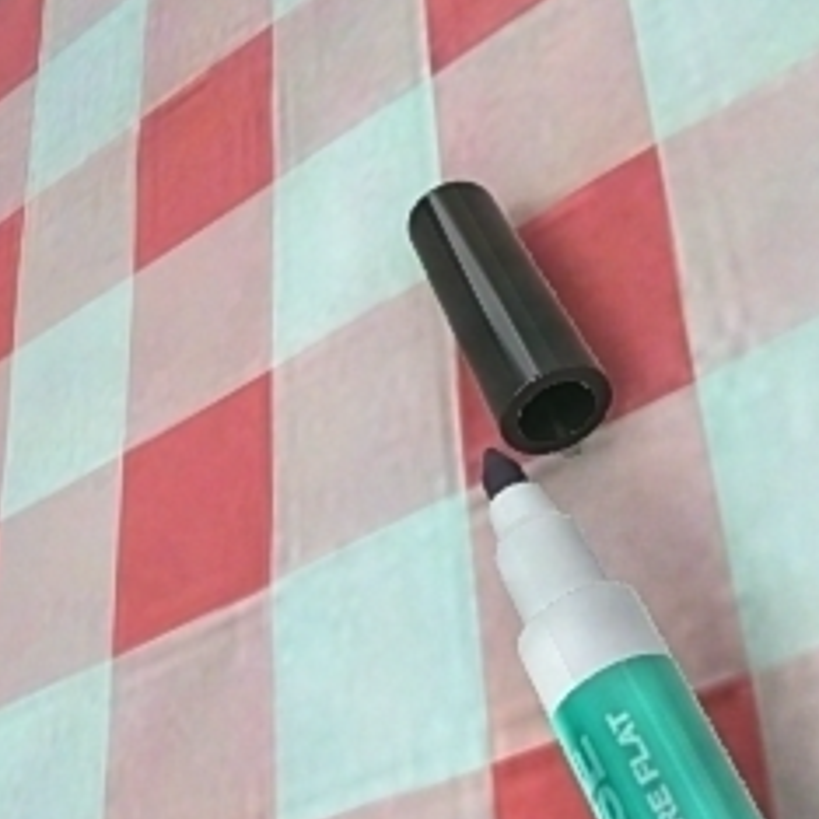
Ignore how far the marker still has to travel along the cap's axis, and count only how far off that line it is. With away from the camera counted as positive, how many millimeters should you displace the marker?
13.6 mm
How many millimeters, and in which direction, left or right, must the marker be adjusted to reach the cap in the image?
9.9 mm, right
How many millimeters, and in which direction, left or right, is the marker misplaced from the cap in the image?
9.9 mm, left
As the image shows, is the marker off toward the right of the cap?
No
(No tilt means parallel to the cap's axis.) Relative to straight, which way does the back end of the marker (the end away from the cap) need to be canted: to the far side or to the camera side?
Camera side
